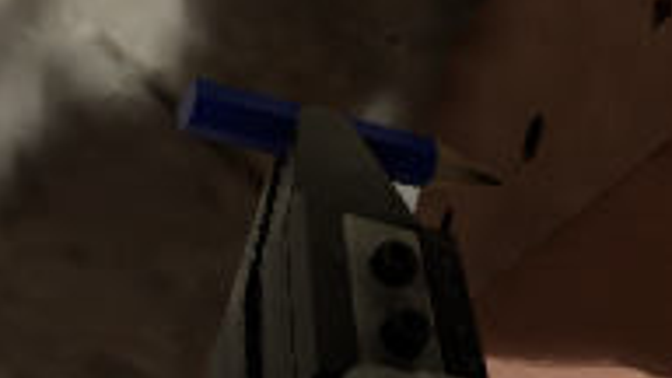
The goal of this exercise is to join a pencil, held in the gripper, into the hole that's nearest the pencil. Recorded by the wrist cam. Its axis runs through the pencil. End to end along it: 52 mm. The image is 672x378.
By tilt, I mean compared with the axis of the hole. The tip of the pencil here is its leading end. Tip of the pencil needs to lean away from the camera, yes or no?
No

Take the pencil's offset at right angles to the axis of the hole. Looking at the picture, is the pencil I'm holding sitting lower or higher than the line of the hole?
lower

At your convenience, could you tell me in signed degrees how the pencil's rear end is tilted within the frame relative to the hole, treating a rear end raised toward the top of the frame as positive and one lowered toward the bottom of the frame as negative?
-2°

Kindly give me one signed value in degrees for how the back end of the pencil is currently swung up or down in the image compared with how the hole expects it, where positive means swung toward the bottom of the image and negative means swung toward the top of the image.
+2°
